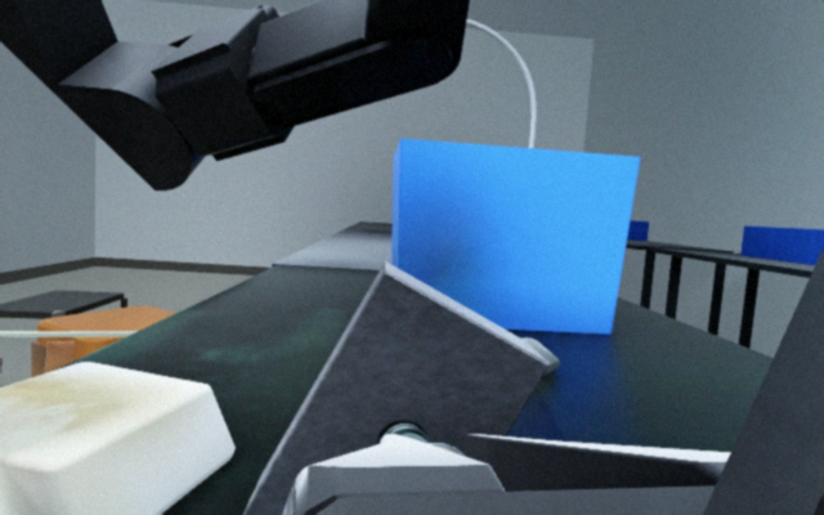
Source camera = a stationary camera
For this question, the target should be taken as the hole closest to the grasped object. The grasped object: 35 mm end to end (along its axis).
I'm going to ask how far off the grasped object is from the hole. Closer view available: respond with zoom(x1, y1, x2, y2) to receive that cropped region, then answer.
zoom(330, 375, 470, 515)
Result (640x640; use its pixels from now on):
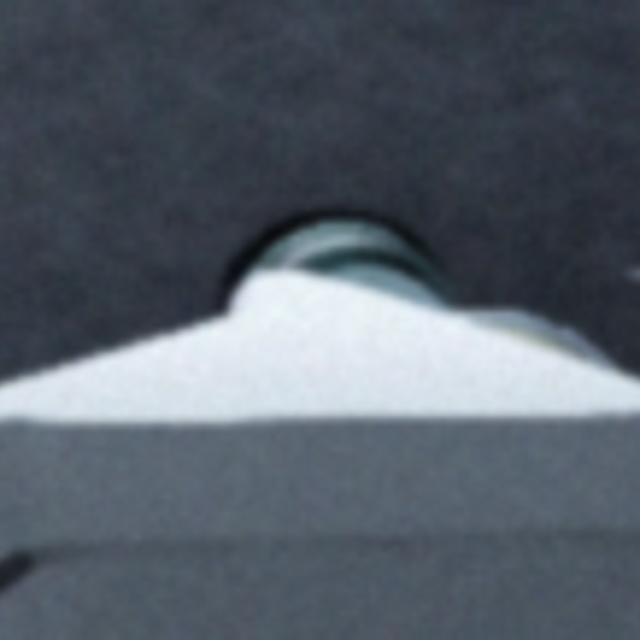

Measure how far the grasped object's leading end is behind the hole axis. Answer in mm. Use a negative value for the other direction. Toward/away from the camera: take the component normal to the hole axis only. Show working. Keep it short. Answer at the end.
Leading end at (337, 341), hole at (334, 331)
Gap along the axis ≈ 6.6 mm
Pushed straight in, it lands at (334, 293)
Its miss has a component of 38.0 px toward the viewer
Scale that way ≈ 15.03 px/mm
Offset = 38.0 / 15.03 = 2.5 mm
So: -2.5

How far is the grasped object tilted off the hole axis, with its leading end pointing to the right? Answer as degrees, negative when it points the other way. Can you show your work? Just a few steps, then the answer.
Leading end at (337, 341)
10 mm back along its center line: (372, 393)
If it were straight, that would be at (343, 423)
The difference has a component of 31.0 px to the right
At about 17.6 px/mm, that's 31.0 / 17.6 = 1.8 mm
Its tail end leans asin(1.8 / 10) = 10° that way, so its leading end points to the left
So: -10
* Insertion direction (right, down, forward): [-0.05, -0.09, 0.99]
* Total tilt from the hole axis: 13°
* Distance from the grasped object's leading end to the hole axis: 2.5 mm
